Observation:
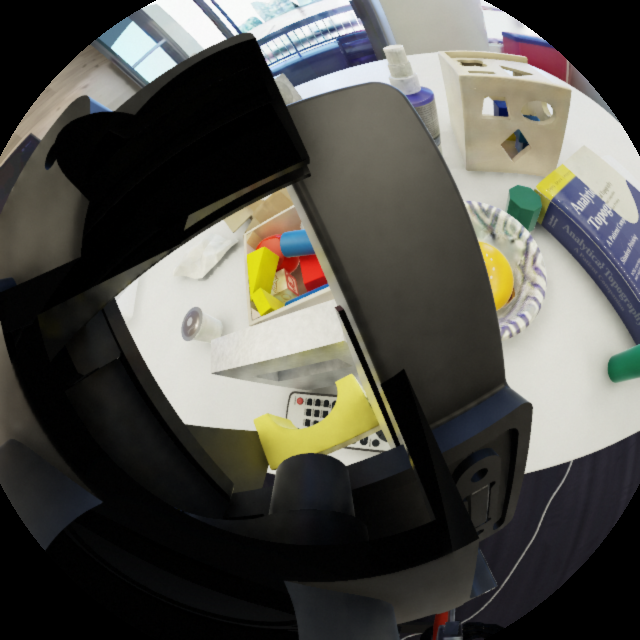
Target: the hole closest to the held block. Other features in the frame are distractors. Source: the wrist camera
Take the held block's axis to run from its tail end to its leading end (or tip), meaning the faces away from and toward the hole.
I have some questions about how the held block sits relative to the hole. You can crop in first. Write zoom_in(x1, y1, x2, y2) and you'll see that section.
zoom_in(170, 260, 410, 500)
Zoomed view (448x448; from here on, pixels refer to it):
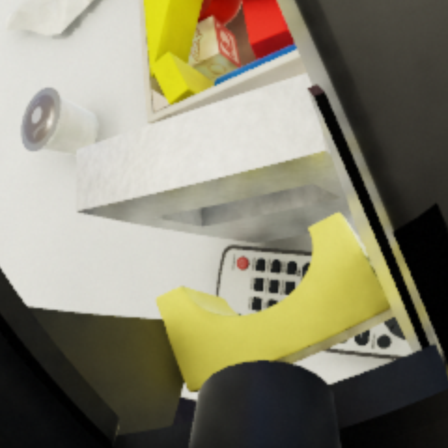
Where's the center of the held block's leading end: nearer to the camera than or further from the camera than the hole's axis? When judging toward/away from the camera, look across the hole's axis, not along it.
nearer
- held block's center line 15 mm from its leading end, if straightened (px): [266, 315]
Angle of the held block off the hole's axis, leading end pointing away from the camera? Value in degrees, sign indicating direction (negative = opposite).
14
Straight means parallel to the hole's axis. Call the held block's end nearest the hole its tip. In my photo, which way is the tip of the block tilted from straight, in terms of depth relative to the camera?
Away from the camera
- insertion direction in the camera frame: [-0.13, -0.91, 0.39]
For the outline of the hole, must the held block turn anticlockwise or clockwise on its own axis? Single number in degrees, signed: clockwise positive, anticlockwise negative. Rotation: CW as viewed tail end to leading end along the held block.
-8
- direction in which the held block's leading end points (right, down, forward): [-0.36, -0.75, 0.56]
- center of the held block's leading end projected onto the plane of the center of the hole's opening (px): [251, 192]
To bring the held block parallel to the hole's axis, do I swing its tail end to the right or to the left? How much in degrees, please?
left, 14 degrees
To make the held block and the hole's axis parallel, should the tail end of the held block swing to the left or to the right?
left
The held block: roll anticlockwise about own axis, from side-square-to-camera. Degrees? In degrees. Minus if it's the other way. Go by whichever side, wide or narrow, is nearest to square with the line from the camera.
15
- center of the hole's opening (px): [248, 208]
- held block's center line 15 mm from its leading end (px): [278, 311]
